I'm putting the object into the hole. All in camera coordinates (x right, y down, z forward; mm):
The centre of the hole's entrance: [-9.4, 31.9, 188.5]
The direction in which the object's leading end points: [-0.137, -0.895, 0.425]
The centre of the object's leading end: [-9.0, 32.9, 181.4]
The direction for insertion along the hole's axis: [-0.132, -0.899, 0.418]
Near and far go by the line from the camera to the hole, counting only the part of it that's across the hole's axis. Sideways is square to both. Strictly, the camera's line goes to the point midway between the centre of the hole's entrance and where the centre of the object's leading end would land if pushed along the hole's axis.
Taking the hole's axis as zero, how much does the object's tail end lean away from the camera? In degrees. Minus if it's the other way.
0
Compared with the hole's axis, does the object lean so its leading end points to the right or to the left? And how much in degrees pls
0°
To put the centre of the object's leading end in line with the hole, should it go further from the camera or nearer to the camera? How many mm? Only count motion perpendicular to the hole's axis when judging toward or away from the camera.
6.0 mm further
